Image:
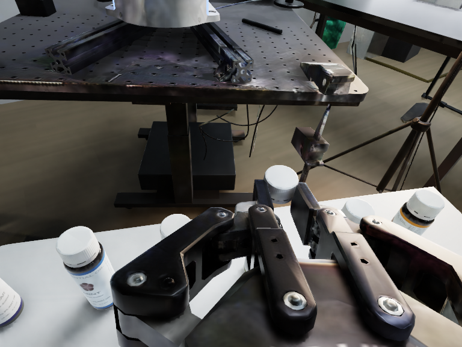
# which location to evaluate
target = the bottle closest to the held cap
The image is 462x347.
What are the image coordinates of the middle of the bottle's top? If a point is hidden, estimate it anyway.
(269, 220)
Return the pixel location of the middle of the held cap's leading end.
(277, 191)
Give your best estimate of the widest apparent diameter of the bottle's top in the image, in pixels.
23
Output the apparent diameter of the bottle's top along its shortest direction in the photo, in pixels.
18
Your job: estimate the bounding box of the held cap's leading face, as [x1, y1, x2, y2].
[261, 178, 294, 204]
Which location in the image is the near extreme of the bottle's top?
(267, 229)
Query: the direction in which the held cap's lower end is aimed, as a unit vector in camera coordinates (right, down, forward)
[-0.05, 0.68, 0.73]
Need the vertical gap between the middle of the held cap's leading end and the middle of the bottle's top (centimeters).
2.9
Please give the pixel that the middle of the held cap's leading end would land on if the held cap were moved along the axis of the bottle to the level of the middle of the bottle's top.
(270, 218)
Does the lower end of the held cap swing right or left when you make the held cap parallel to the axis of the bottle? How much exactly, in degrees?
0.8° right
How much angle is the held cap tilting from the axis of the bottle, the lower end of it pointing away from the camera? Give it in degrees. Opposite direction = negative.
4.1
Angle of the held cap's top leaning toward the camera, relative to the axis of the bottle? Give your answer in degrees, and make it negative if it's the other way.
4.1
